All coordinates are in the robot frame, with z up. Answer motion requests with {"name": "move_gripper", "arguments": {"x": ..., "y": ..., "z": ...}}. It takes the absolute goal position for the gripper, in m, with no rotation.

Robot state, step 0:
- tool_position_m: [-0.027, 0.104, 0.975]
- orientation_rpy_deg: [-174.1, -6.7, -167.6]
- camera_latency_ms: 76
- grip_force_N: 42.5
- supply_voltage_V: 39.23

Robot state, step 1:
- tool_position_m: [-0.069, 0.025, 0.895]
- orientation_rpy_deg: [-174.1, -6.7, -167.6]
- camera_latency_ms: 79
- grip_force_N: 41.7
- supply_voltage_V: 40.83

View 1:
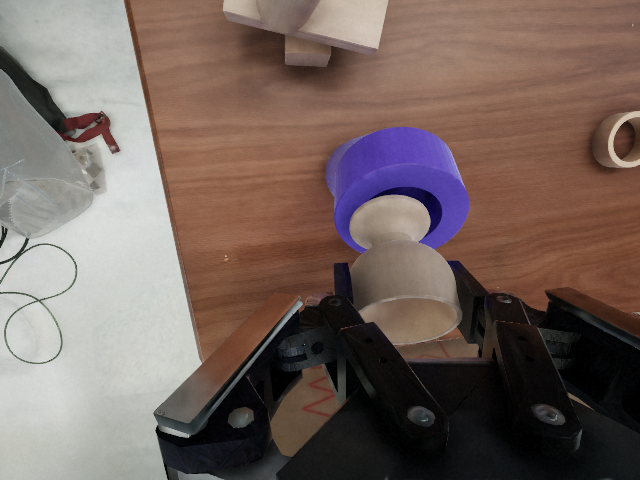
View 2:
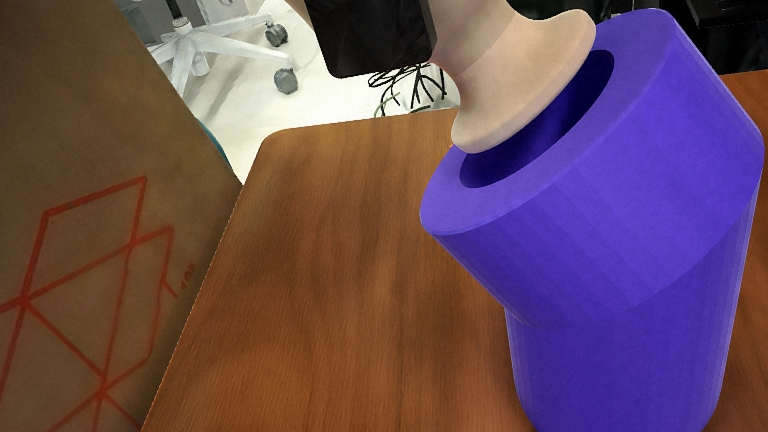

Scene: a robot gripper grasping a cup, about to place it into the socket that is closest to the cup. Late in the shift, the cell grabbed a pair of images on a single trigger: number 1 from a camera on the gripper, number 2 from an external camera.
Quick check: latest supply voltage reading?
40.83 V

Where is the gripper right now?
[-0.069, 0.025, 0.895]

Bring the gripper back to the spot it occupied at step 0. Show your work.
Now at [-0.069, 0.025, 0.895]
Move by [0.042, 0.079, 0.080]
x: -0.069 + 0.042 = -0.027
y: 0.025 + 0.079 = 0.104
z: 0.895 + 0.080 = 0.975
Answer: {"name": "move_gripper", "arguments": {"x": -0.027, "y": 0.104, "z": 0.975}}
